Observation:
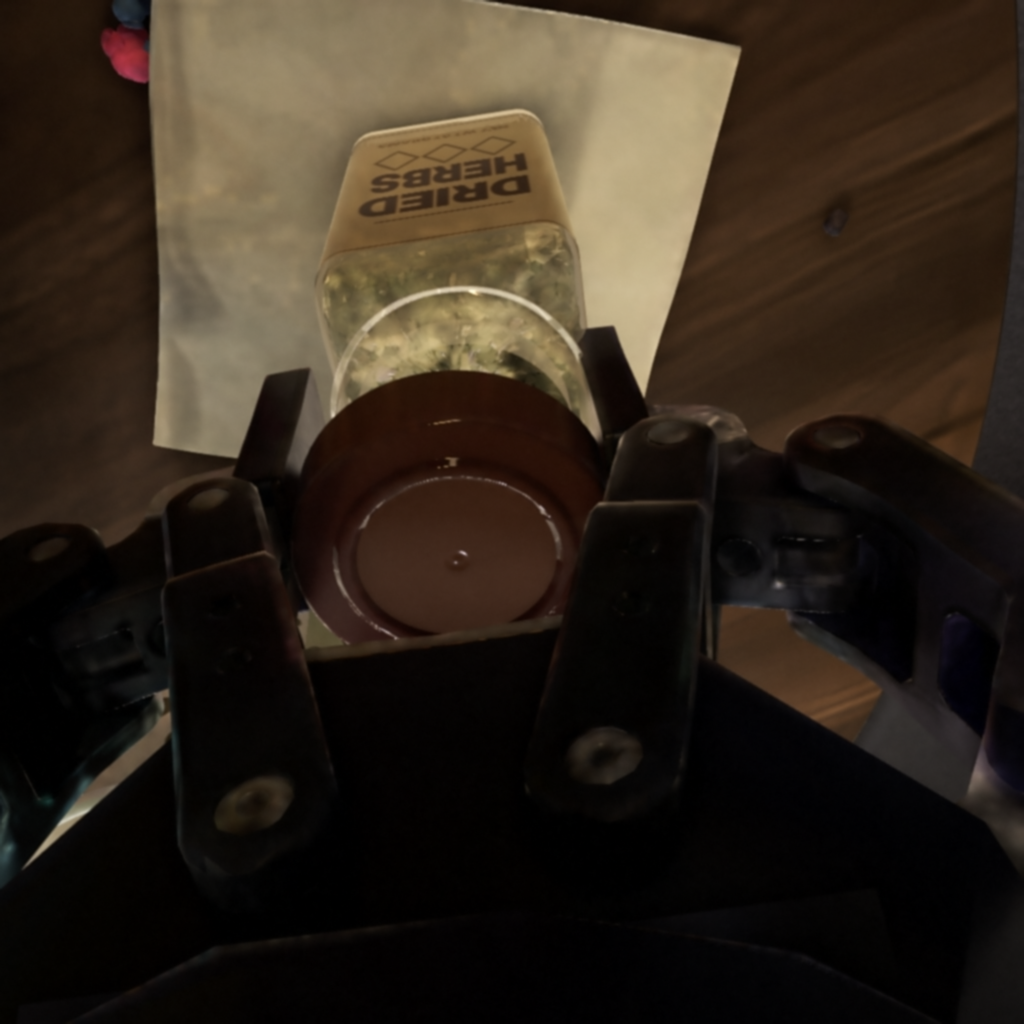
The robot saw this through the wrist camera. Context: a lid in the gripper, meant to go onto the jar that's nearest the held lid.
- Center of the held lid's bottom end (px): (456, 506)
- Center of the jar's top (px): (465, 445)
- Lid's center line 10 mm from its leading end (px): (457, 549)
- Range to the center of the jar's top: 15.2 cm
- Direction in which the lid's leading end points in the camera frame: [-0.06, -0.59, 0.80]
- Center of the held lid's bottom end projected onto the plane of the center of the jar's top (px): (455, 487)

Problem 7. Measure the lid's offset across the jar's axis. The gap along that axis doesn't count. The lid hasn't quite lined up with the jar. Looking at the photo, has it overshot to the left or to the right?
It has overshot to the left.

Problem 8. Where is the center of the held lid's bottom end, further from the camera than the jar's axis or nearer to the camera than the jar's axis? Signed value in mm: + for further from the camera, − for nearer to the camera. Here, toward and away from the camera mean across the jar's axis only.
+7.3

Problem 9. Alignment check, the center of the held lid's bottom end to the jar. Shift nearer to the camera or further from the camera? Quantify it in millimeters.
Nearer, 7.3 mm

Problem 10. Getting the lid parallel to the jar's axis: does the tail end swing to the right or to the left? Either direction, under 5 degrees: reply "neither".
neither

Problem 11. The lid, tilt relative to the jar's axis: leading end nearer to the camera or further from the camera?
Nearer

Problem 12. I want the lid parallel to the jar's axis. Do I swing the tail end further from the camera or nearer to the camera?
Nearer
